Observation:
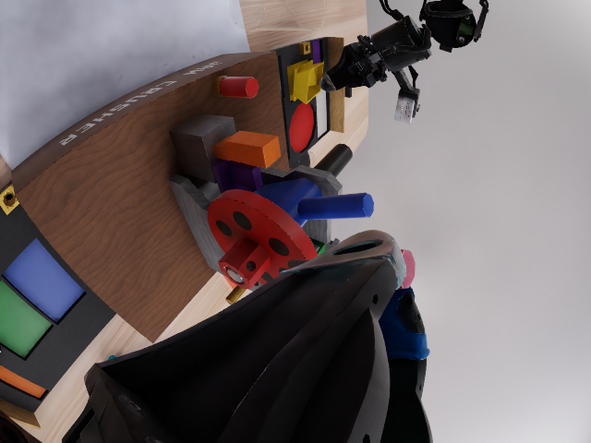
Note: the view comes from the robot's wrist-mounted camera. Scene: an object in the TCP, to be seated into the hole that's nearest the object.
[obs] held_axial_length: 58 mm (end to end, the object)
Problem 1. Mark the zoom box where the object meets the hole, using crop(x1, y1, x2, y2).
crop(220, 200, 320, 300)
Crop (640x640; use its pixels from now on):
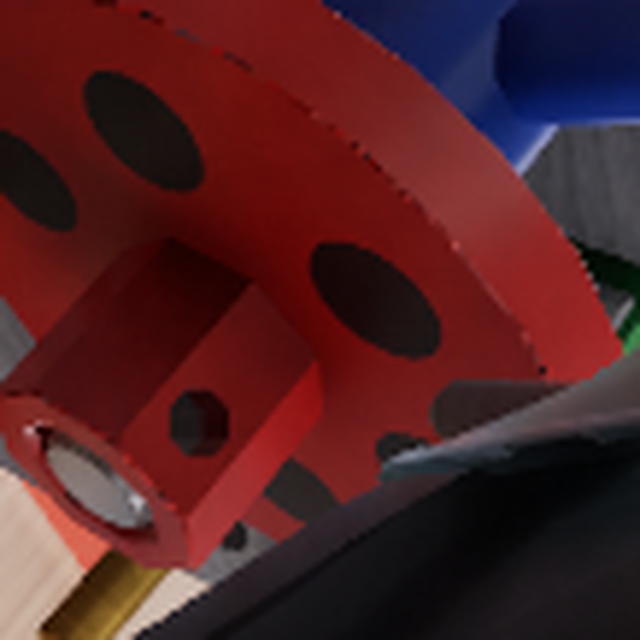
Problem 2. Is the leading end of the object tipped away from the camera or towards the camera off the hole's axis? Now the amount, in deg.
Can't tell exactly from this view: probably between 16.0 deg towards and 12.0 deg away. A closer look or another angle would help.
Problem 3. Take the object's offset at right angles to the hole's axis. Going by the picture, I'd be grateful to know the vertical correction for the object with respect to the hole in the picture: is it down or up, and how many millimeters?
Up, 0.9 mm
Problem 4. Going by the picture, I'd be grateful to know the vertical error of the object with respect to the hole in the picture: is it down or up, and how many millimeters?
Down, 0.9 mm
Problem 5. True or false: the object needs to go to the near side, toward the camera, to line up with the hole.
True
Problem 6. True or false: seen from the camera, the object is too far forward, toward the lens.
False
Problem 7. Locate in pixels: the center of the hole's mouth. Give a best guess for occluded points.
[199, 423]
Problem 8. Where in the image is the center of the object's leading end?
[444, 413]
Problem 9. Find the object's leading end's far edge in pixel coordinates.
[469, 410]
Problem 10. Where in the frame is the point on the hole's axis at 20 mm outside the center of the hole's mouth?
[333, 411]
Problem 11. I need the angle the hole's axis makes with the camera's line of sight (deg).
30.0 deg
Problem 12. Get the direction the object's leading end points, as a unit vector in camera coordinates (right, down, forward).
[-0.63, 0.09, 0.77]
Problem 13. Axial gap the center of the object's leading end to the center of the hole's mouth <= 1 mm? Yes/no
no
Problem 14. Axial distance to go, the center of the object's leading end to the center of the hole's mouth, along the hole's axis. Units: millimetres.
29.3 mm
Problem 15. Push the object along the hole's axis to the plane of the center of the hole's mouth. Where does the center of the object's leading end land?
[232, 431]
